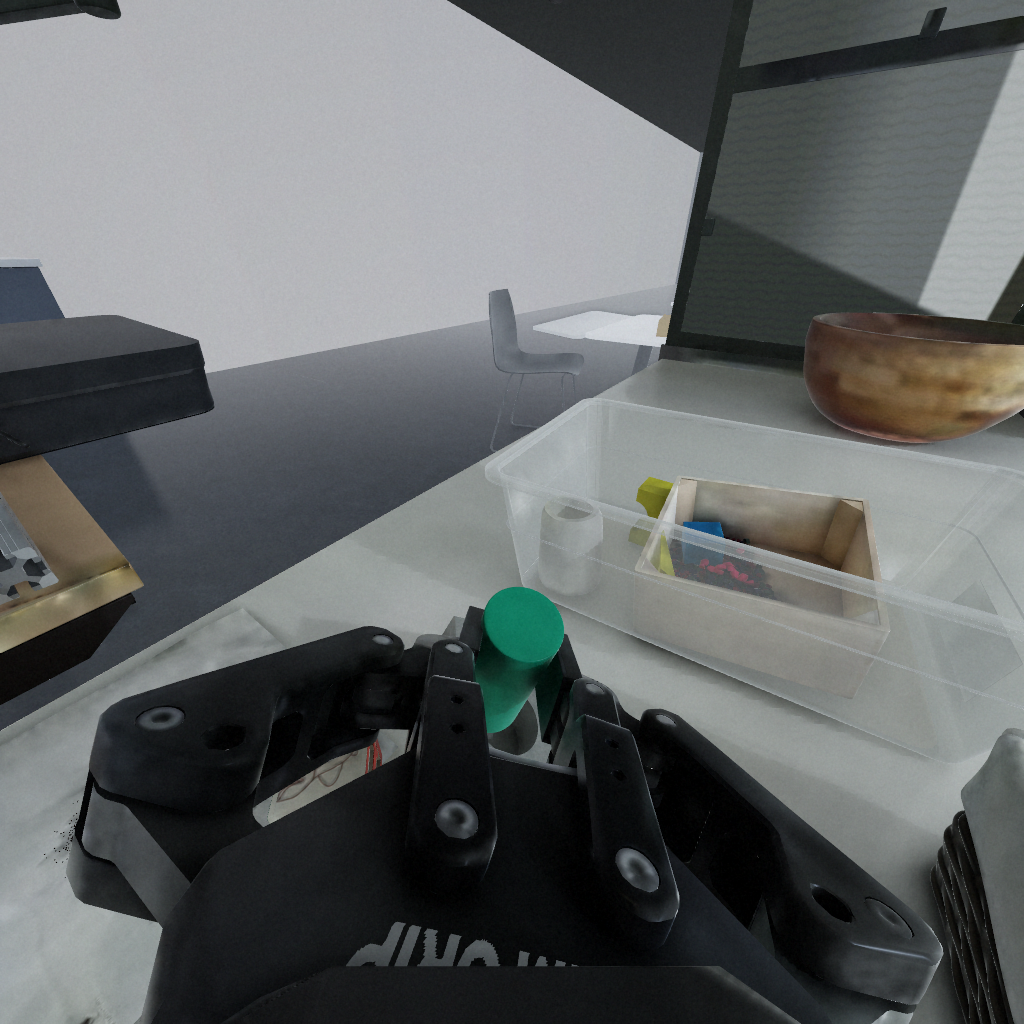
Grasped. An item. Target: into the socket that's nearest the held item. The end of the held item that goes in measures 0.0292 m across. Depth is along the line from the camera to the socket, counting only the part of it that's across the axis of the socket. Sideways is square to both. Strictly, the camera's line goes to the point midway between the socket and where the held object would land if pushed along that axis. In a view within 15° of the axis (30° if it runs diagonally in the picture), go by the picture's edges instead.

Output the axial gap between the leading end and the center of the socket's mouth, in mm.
7.4 mm

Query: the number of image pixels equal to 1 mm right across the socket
2.4

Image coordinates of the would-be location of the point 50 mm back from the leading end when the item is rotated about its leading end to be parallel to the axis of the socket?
(545, 625)

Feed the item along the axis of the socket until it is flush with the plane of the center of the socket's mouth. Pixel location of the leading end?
(480, 706)

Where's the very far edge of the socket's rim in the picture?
(524, 696)

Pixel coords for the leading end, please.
(488, 697)

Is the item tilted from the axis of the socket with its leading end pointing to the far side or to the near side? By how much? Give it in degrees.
far side, 16 degrees

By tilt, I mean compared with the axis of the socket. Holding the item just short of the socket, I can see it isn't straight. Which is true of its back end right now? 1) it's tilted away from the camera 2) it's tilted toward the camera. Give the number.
2

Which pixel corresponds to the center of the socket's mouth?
(507, 717)

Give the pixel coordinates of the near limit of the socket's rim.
(487, 742)

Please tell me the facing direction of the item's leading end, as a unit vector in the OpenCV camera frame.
[-0.25, 0.71, 0.66]

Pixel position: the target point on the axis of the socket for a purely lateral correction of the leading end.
(515, 708)

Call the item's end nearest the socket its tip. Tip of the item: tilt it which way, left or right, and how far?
5° to the left
